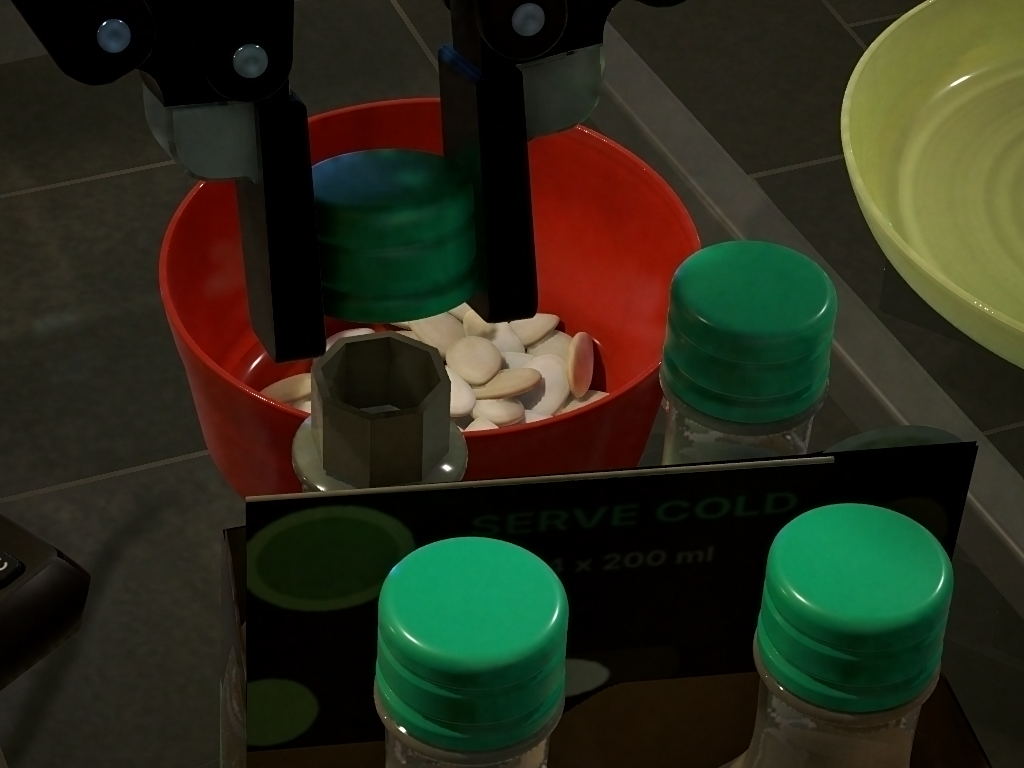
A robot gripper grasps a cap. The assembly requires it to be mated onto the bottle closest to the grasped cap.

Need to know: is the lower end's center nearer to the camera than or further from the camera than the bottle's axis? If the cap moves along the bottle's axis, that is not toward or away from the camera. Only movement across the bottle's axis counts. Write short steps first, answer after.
Lower end at [389, 288], bottle at [380, 374]
Gap along the axis ≈ 19.0 mm
Pushed straight on, it lands at [387, 390]
Its miss has a component of 16.3 px nearer to the camera
Scale that way ≈ 4.39 px/mm
Offset = 16.3 / 4.39 = 3.7 mm
Answer: Nearer
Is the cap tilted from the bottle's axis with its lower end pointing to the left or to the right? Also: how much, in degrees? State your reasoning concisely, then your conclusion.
Lower end at [389, 288]
10 mm back along its center line: [384, 223]
If it were straight, that would be at [390, 232]
The difference has a component of 6.1 px to the left
At about 7.13 px/mm, that's 6.1 / 7.13 = 0.9 mm
Its back end leans asin(0.9 / 10) = 5° that way, so its lower end points to the right
Answer: 5° right
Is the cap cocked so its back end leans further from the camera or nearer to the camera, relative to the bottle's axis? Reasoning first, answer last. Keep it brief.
Lower end at [389, 288]
10 mm back along its center line: [384, 223]
If it were straight, that would be at [390, 232]
The difference has a component of 10.8 px further from the camera
At about 4.3 px/mm, that's 10.8 / 4.3 = 2.5 mm
Its back end leans asin(2.5 / 10) = 14° that way, so its lower end points nearer to the camera
Answer: Further
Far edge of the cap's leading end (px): [391, 253]
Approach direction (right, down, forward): [-0.04, 0.76, 0.64]
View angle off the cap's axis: 66°
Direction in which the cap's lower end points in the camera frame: [0.05, 0.90, 0.43]
